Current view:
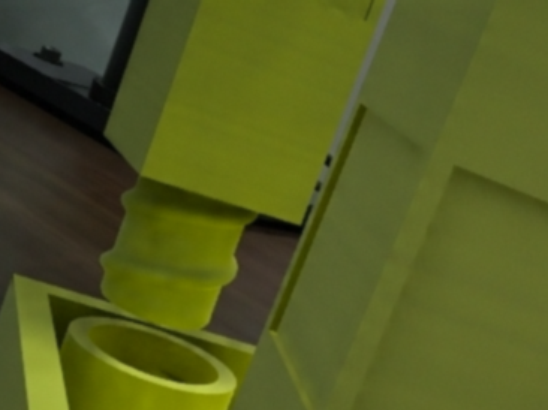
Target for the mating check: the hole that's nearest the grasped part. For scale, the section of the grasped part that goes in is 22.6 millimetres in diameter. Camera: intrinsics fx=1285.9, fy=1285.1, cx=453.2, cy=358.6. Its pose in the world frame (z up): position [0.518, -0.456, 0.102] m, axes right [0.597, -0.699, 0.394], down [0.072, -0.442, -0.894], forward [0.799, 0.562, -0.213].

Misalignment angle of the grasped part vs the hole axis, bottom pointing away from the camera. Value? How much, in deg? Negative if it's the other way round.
0
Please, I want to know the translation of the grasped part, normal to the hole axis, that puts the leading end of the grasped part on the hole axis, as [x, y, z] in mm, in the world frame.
[1.0, -3.5, 0.0]
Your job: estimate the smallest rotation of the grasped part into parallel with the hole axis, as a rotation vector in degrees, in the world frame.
[1, 0, 0]
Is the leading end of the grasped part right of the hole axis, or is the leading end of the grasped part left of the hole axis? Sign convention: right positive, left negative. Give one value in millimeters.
-3.0
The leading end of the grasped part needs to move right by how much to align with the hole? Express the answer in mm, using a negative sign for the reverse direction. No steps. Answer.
3.0
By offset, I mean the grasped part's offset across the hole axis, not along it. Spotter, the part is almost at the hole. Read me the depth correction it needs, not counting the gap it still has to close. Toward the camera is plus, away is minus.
+1.9 mm
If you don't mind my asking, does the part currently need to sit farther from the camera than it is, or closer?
closer
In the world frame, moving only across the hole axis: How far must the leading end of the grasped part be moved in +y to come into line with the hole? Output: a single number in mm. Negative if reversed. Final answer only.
-3.5
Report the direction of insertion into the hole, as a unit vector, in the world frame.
[0.00, 0.00, -1.00]
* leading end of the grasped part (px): (154, 307)
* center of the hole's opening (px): (154, 354)
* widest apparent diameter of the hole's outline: 138 px
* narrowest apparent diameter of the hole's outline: 40 px
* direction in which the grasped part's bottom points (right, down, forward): [-0.38, 0.90, 0.21]
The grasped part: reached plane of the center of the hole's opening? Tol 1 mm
no
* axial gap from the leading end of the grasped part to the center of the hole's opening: 7.8 mm
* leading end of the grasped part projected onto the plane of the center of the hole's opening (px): (139, 345)
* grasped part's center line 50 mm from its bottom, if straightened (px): (252, 50)
